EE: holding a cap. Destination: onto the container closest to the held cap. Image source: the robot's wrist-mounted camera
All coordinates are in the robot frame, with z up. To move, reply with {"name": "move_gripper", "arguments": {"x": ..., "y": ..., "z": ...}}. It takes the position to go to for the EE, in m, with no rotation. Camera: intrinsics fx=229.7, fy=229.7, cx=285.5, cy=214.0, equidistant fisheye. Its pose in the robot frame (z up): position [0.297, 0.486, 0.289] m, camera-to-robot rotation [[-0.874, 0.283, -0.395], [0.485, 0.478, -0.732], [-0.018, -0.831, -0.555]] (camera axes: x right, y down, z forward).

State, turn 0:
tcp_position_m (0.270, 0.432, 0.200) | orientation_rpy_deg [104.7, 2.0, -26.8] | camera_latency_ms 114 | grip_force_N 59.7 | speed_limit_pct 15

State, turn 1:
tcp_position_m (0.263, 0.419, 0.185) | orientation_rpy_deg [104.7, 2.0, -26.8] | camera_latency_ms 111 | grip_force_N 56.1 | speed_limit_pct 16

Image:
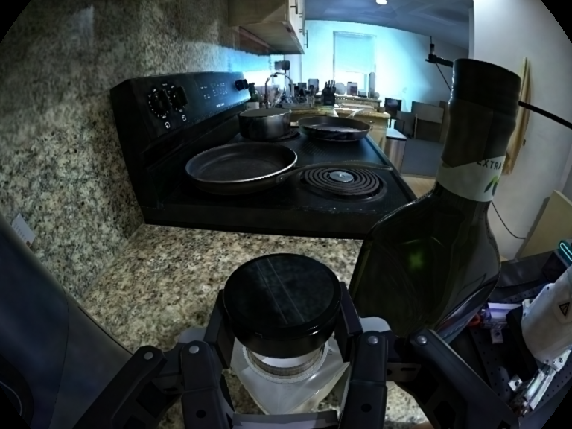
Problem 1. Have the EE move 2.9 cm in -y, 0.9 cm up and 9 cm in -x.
{"name": "move_gripper", "arguments": {"x": 0.173, "y": 0.390, "z": 0.194}}
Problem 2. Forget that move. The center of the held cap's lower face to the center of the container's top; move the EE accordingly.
{"name": "move_gripper", "arguments": {"x": 0.262, "y": 0.418, "z": 0.161}}
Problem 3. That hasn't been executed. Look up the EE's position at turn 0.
(0.270, 0.432, 0.200)
